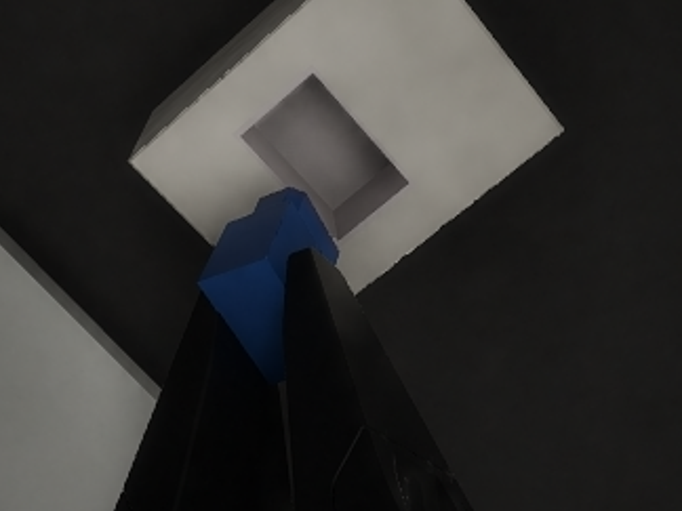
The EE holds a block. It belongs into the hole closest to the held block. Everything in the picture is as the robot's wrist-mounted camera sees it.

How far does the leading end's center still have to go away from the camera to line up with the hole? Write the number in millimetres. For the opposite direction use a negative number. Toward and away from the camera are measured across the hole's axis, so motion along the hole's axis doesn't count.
-10.7
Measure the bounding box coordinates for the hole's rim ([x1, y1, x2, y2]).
[239, 72, 409, 241]
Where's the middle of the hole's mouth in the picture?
x=326, y=160
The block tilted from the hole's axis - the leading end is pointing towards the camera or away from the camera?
Towards
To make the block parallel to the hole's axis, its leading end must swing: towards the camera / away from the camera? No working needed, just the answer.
Away
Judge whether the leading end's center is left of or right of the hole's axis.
Left
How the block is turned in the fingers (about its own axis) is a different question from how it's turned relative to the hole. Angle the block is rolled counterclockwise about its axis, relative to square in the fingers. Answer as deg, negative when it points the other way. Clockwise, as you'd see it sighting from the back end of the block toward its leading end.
-1
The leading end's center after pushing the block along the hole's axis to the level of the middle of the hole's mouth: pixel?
x=302, y=221
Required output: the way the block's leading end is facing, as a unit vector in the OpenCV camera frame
[0.18, -0.56, 0.81]
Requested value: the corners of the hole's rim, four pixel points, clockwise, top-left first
x=239, y=136, x=313, y=72, x=409, y=183, x=337, y=241
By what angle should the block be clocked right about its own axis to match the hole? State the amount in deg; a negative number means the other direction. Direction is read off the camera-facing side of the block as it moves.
-14
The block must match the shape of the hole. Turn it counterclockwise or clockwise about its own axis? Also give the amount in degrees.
14° counterclockwise
